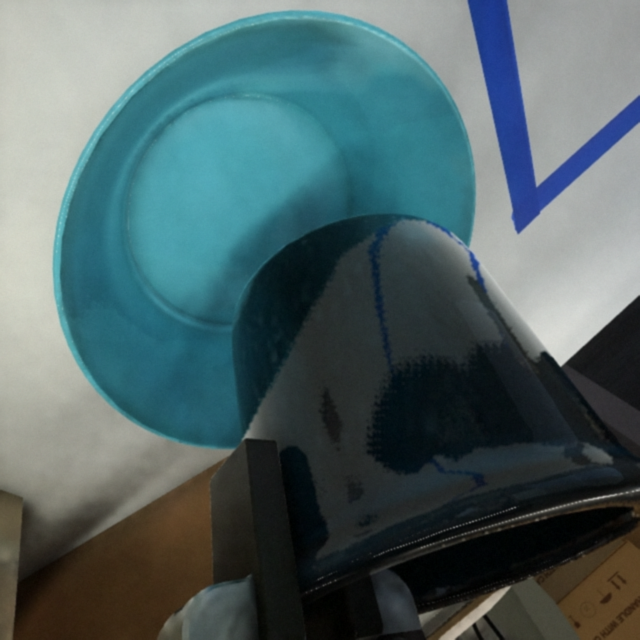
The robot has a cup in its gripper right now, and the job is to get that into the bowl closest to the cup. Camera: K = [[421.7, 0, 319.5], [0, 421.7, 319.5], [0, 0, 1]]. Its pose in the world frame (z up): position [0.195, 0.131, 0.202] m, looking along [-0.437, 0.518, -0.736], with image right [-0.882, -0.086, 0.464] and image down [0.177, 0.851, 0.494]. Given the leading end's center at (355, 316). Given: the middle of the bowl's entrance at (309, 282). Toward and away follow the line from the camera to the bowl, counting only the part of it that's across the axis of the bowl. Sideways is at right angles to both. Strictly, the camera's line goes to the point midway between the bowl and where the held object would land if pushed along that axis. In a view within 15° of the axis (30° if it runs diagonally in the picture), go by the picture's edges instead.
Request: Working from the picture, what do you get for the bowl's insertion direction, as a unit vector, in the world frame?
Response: [0.00, 0.00, -1.00]
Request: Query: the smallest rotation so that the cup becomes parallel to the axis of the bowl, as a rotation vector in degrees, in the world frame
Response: [15, -13, 0]
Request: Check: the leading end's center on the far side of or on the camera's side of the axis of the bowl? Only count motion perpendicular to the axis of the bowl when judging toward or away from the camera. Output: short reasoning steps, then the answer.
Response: Leading end at (355, 316), bowl at (309, 282)
Gap along the axis ≈ 18.0 mm
Pushed straight in, it lands at (332, 295)
Its miss has a component of 25.7 px away from the camera
Scale that way ≈ 1.86 px/mm
Offset = 25.7 / 1.86 = 13.8 mm
Final answer: far side
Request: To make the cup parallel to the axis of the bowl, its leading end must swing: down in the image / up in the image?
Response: down
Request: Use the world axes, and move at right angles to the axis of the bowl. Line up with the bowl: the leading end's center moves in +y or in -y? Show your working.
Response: Move down in the image ≈ 2.9 mm, along [0.71, 0.71, 0.00]
Move away from the camera ≈ -13.8 mm, along [-0.71, 0.71, 0.00]
y: 2.9 × 0.71 + -13.8 × 0.71 = -7.7 mm
Final answer: -y
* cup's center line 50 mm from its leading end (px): (399, 429)
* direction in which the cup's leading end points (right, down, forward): [-0.22, -0.72, 0.66]
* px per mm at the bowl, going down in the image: 2.5
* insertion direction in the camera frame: [-0.46, -0.49, 0.74]
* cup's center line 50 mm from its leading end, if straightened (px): (441, 395)
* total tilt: 20 degrees
